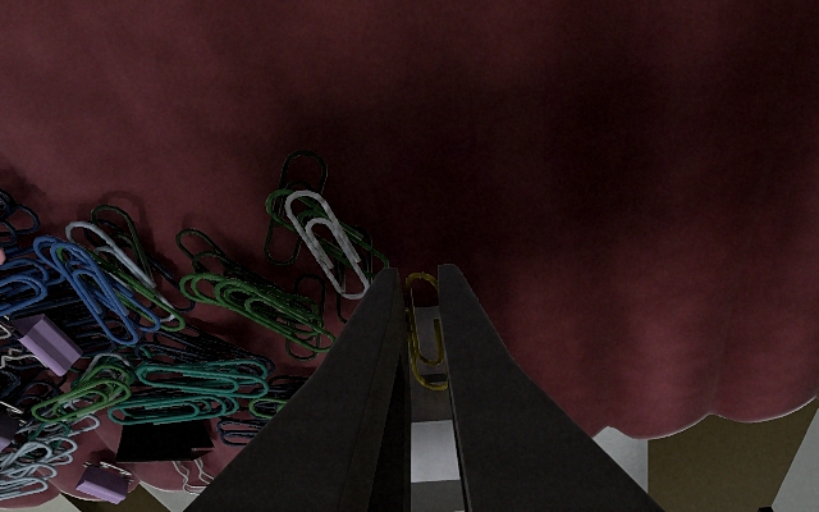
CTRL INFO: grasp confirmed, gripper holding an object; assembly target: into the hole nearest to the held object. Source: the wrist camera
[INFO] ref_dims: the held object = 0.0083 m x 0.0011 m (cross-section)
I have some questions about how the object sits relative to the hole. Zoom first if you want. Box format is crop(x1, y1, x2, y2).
crop(350, 240, 550, 440)
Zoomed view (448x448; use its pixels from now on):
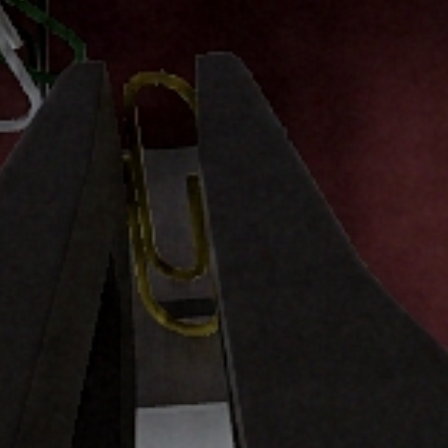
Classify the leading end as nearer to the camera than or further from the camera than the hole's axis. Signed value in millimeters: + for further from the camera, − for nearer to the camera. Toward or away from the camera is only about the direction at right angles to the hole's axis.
-3.2
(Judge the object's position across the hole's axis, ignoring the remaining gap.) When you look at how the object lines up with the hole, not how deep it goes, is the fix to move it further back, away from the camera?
Yes
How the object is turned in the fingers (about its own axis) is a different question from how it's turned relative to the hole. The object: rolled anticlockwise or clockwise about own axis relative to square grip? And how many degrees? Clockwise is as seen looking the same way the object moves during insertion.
clockwise, 22°
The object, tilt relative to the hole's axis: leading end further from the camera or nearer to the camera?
nearer
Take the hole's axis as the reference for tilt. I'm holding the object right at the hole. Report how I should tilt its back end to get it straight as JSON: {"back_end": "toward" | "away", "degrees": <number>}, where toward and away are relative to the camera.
{"back_end": "toward", "degrees": 5}
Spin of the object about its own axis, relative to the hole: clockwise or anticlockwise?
clockwise
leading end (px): (186,333)
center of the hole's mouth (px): (205,307)
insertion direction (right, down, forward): [0.10, 0.76, 0.65]
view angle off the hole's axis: 38°
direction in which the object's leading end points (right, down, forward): [0.11, 0.81, 0.57]
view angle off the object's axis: 42°
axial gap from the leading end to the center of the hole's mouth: 0.7 mm
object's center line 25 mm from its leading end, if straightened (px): (164,135)
